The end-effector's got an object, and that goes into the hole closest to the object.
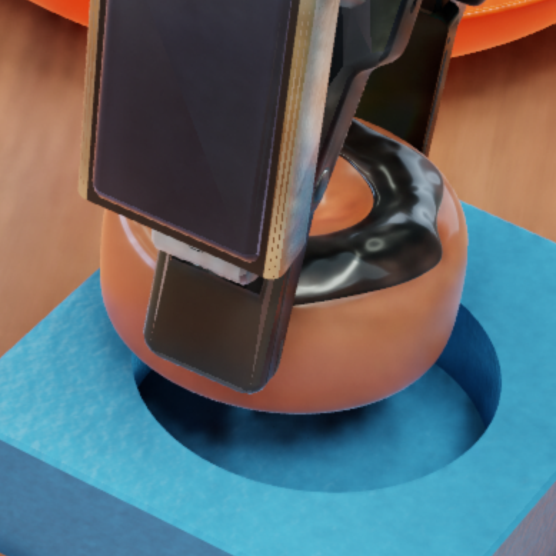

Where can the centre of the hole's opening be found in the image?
(317, 365)
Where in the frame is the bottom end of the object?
(276, 309)
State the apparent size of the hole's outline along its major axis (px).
371
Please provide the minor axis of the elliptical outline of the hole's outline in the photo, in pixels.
243
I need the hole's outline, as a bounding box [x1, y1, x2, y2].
[132, 247, 501, 491]
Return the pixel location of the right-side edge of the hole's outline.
(501, 386)
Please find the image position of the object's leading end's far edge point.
(288, 209)
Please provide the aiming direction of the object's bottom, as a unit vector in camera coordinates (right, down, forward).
[-0.12, 0.78, 0.62]
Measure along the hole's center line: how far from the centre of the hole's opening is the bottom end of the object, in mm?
1.7 mm
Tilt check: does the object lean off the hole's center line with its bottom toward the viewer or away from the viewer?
toward
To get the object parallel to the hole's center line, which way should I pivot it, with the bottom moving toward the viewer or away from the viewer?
away
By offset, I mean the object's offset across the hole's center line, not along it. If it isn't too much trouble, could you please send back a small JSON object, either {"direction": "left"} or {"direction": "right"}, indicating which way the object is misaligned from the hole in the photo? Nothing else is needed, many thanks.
{"direction": "left"}
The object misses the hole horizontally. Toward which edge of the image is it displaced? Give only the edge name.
left
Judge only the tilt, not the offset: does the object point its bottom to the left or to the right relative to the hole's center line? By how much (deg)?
1° left
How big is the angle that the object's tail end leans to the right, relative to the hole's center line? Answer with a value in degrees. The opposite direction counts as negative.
1
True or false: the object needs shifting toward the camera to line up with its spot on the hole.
True
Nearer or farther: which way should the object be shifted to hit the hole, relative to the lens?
Nearer
